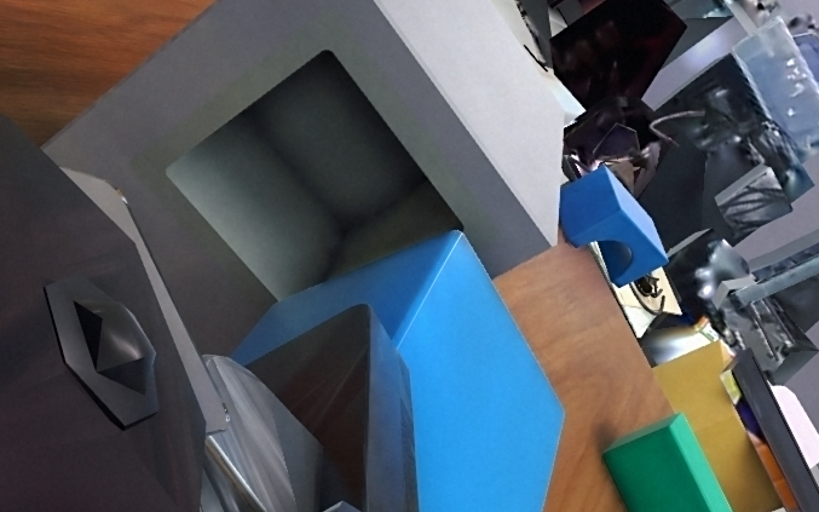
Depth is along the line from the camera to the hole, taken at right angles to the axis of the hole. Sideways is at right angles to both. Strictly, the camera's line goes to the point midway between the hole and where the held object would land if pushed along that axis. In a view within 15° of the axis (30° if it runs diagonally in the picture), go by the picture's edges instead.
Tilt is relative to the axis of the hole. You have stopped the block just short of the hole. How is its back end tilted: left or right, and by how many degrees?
Left, 7°

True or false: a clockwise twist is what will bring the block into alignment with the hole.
False

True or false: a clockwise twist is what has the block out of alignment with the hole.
True

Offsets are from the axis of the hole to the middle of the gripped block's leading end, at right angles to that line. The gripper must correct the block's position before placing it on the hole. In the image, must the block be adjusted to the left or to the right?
To the left

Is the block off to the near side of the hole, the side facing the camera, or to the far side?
far

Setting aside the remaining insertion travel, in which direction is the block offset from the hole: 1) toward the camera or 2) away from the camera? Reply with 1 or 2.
2

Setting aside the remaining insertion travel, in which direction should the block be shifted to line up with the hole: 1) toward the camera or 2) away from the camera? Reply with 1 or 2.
1
